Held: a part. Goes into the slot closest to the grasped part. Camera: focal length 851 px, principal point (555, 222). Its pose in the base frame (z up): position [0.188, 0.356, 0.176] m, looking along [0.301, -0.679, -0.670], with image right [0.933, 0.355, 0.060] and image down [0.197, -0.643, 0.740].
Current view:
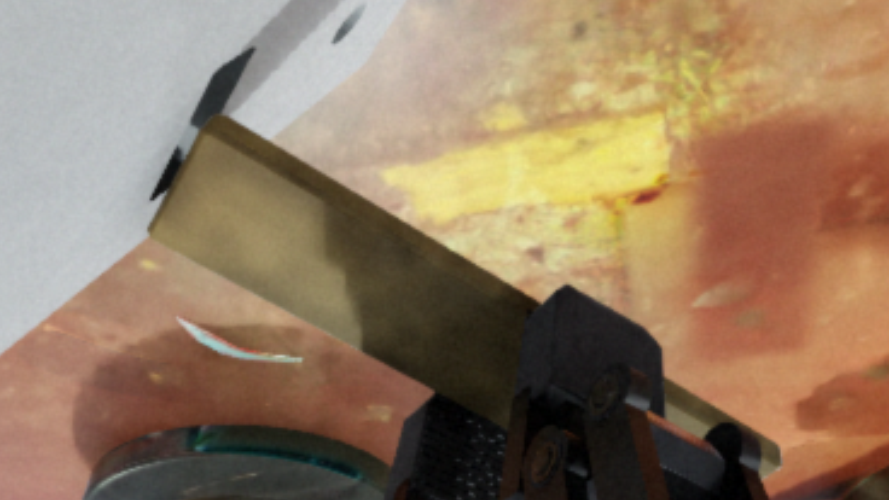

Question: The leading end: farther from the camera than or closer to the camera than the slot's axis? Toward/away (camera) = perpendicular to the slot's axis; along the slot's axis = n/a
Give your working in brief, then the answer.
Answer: Leading end at (177, 174), slot at (200, 127)
Gap along the axis ≈ 2.7 mm
Pushed straight in, it lands at (160, 161)
Its miss has a component of 6.7 px closer to the camera
Scale that way ≈ 1.95 px/mm
Offset = 6.7 / 1.95 = 3.4 mm
=> Closer
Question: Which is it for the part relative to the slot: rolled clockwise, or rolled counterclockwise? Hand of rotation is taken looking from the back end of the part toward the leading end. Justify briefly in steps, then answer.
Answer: Across its leading end, its midline runs from (148, 228) to (209, 114)
Matched to the slot, that would run from (151, 225) to (207, 117)
So it's rolled about 3° clockwise
=> Clockwise
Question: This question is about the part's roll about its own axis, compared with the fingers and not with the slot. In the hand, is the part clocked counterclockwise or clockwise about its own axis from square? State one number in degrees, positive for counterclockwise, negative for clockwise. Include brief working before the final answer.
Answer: Across its leading end, its midline runs from (148, 228) to (209, 114)
Square in the fingers, that would run from (150, 226) to (208, 116)
So it's rolled about 2° clockwise
=> -2
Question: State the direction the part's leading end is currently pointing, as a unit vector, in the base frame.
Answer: [-0.94, 0.24, -0.23]
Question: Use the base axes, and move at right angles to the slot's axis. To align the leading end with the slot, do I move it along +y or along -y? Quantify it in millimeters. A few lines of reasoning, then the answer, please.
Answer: Move down in the image ≈ -6.6 mm, along [-0.47, -0.58, 0.67]
Move farther from the camera ≈ 3.4 mm, along [0.09, -0.78, -0.61]
y: -6.6 × -0.58 + 3.4 × -0.78 = 1.2 mm
=> +y, 1.2 mm
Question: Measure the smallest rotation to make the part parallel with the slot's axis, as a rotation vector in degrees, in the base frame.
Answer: [-3, -11, 0]
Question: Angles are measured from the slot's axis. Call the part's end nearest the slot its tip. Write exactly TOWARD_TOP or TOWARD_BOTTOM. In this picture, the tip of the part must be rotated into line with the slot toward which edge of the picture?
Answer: TOWARD_TOP
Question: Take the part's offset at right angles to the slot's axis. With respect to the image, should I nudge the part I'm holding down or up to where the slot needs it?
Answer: up
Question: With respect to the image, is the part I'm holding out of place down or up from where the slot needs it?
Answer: down
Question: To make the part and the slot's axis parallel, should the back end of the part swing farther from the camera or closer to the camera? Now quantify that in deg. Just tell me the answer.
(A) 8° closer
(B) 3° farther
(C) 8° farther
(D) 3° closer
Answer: A
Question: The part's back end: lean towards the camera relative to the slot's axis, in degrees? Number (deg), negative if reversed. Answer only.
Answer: -8
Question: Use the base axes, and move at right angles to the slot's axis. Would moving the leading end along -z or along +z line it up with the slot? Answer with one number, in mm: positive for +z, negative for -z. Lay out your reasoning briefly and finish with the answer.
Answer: Move down in the image ≈ -6.6 mm, along [-0.47, -0.58, 0.67]
Move farther from the camera ≈ 3.4 mm, along [0.09, -0.78, -0.61]
z: -6.6 × 0.67 + 3.4 × -0.61 = -6.5 mm
=> -6.5
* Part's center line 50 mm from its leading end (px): (499, 355)
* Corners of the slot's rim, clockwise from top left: (214, 70), (258, 42), (189, 173), (146, 205)
